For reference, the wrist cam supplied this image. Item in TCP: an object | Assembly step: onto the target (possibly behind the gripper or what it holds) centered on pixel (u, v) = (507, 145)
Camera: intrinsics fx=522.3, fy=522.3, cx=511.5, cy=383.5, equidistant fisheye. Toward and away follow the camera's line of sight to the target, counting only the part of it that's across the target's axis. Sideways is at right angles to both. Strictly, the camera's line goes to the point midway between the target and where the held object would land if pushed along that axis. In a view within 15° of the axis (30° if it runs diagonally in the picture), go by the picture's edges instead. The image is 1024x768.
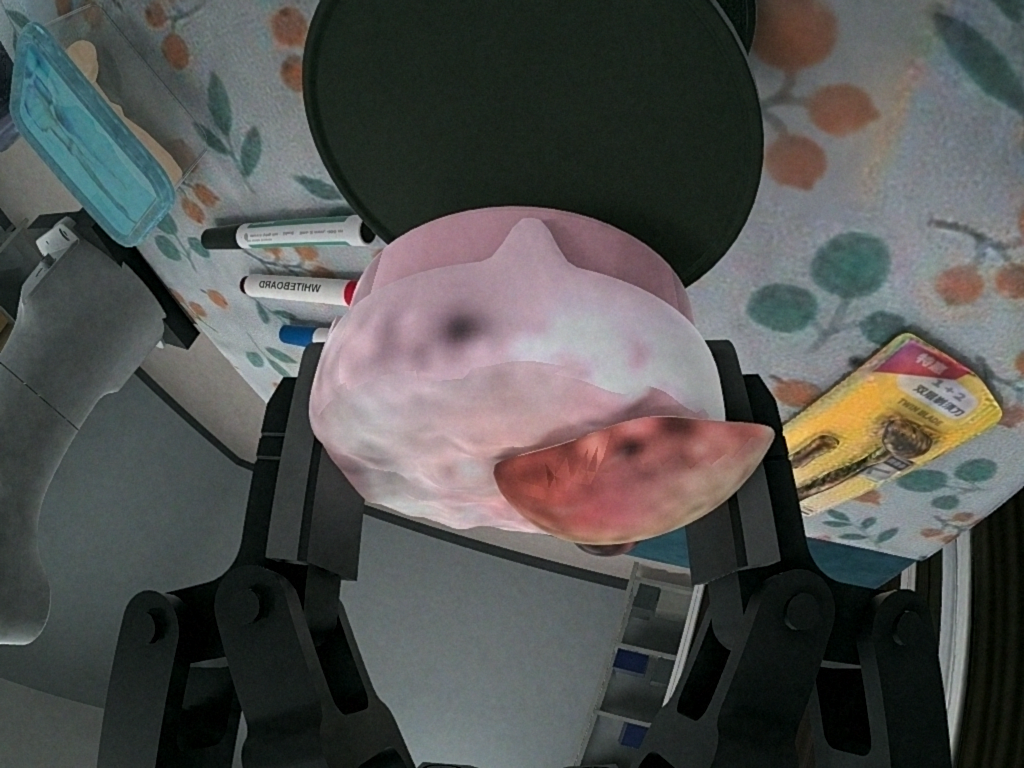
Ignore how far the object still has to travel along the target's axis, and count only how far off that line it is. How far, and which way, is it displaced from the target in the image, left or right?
17.8 mm right
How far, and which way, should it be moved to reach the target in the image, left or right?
17.8 mm left
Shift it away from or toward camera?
Toward
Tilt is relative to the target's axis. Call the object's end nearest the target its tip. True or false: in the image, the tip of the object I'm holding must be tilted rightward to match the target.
True
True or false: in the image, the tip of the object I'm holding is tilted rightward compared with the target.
False
